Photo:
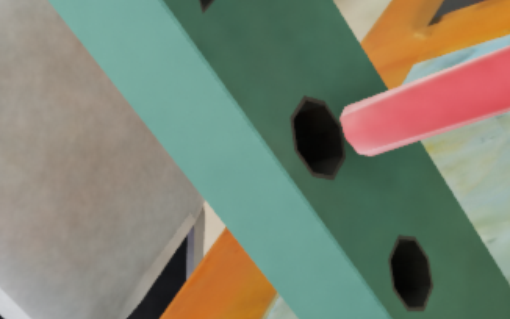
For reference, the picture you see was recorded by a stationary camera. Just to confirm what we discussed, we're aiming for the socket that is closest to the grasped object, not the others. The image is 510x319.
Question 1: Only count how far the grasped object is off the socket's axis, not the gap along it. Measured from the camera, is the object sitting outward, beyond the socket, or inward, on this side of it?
Inward

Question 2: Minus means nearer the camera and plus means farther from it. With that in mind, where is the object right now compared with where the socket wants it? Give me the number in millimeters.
-1.4 mm

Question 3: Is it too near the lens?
Yes

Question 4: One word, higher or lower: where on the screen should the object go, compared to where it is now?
higher

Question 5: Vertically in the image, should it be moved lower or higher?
Higher

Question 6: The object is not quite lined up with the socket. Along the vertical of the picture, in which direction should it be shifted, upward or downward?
Upward

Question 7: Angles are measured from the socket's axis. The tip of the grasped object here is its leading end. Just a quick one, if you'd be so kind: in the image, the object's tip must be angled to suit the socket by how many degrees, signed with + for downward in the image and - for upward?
-5.2°

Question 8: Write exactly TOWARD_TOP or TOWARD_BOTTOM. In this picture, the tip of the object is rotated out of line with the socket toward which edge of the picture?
TOWARD_BOTTOM

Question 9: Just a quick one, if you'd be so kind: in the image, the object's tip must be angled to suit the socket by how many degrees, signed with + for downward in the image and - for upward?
-5.2°

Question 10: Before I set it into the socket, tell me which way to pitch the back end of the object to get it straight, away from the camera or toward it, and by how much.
Away from the camera by 2.8°
